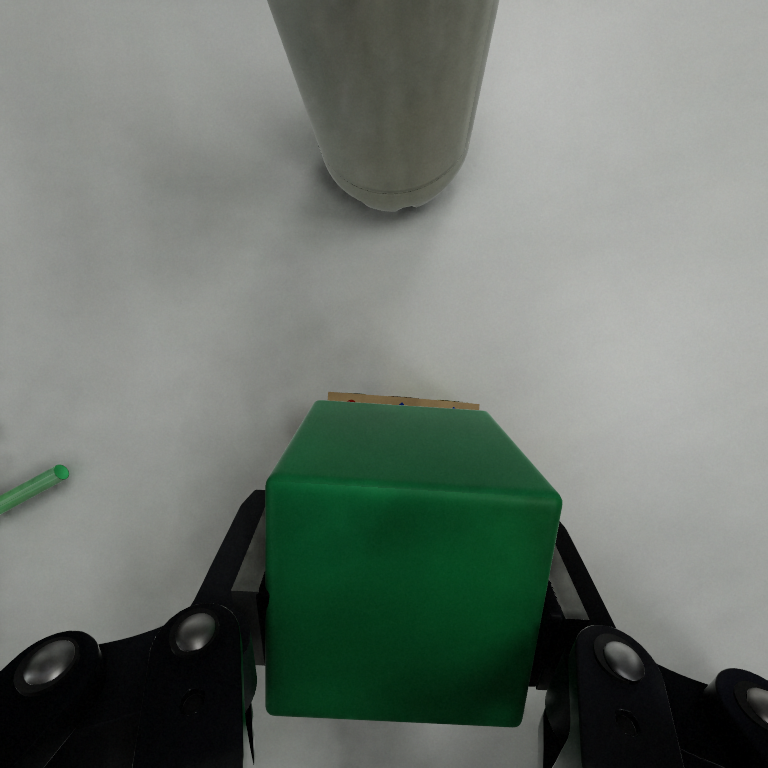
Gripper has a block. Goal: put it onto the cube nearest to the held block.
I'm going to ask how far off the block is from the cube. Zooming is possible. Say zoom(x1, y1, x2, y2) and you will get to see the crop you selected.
zoom(180, 300, 590, 710)
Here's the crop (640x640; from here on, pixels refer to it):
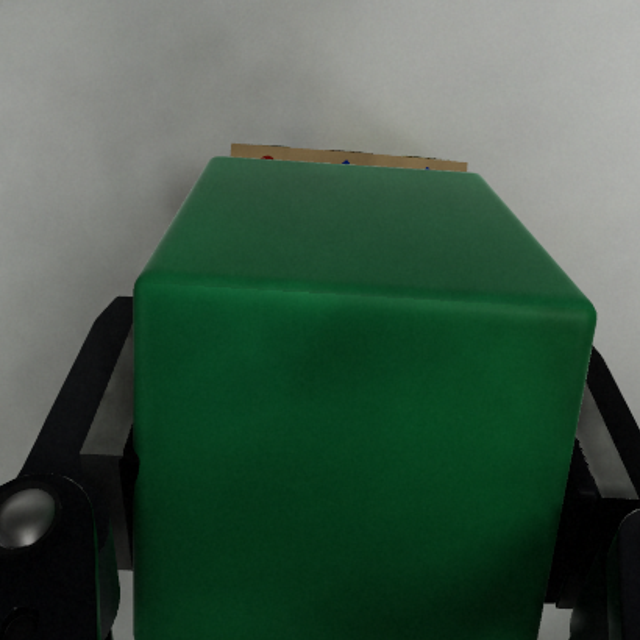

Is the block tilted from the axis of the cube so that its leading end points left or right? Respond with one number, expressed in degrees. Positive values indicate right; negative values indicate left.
-4

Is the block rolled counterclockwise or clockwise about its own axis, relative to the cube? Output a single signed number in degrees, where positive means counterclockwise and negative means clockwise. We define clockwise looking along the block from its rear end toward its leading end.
0

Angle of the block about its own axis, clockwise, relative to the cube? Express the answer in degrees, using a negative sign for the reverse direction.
0

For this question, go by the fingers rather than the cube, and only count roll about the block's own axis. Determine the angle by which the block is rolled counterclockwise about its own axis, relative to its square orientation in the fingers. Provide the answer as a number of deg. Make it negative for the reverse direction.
0

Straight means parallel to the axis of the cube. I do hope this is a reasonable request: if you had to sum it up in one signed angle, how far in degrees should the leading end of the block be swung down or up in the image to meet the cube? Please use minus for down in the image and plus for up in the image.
-17°

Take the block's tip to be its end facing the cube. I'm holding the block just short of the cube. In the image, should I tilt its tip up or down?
Down

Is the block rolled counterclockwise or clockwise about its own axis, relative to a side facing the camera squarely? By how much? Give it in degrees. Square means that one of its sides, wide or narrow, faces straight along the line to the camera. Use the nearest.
8° clockwise

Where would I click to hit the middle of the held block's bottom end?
(336, 287)

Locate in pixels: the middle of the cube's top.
(339, 271)

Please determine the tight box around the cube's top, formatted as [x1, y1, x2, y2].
[208, 141, 471, 408]

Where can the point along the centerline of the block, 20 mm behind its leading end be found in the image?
(340, 346)

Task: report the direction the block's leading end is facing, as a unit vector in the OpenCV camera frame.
[0.00, -0.23, 0.97]

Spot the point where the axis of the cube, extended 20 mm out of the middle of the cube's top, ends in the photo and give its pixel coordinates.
(336, 288)

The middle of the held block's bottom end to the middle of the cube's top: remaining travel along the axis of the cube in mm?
Can't tell exactly from nearly end-on: probably 11 to 26 mm. A side view would settle it.

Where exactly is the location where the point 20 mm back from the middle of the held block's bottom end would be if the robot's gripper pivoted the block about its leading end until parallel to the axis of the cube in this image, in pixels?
(331, 309)
